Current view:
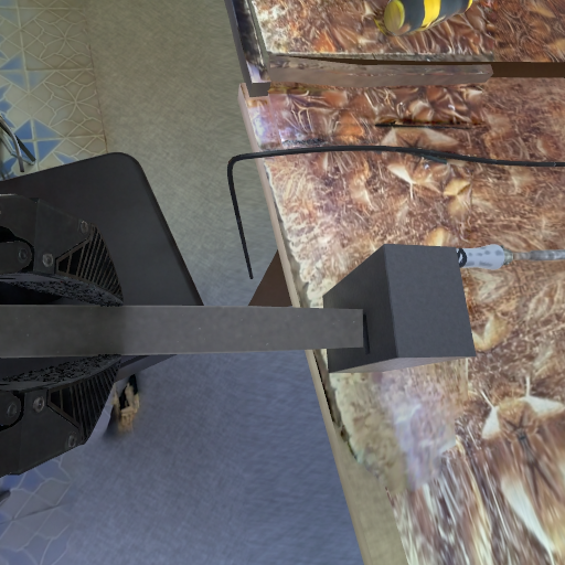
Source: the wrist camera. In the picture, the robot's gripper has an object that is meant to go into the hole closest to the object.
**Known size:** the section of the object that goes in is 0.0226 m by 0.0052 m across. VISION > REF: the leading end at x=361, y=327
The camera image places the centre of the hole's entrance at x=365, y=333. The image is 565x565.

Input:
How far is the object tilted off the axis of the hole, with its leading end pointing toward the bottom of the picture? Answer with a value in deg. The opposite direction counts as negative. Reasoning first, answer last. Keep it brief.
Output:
Leading end at x=361, y=327
50 mm back along its center line: x=276, y=328
If it were straight, that would be at x=276, y=328
The difference has a component of 0.7 px toward the bottom of the picture
At about 1.82 px/mm, that's 0.7 / 1.82 = 0.4 mm
Its rear end leans asin(0.4 / 50) = 0° that way
Answer: 0

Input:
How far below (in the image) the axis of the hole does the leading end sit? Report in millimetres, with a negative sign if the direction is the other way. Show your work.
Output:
Leading end at x=361, y=327, hole at x=365, y=333
Gap along the axis ≈ 3.1 mm
Pushed straight in, it lands at x=366, y=327
Its miss has a component of 5.7 px toward the top of the picture
Scale that way ≈ 1.73 px/mm
Offset = 5.7 / 1.73 = 3.3 mm
Answer: -3.3

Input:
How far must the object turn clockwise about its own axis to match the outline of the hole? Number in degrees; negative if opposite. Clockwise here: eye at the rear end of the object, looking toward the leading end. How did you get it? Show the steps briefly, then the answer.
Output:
Across its leading end, its midline runs from x=360, y=309 to x=361, y=346
Matched to the hole, that would run from x=359, y=309 to x=363, y=346
So it's rolled about 12° clockwise
Answer: -12

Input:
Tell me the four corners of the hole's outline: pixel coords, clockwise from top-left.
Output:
x=361, y=314, x=365, y=312, x=370, y=353, x=365, y=354

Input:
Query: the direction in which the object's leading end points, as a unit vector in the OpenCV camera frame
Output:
[0.98, 0.01, 0.21]

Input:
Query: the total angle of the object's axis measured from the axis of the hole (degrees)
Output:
1
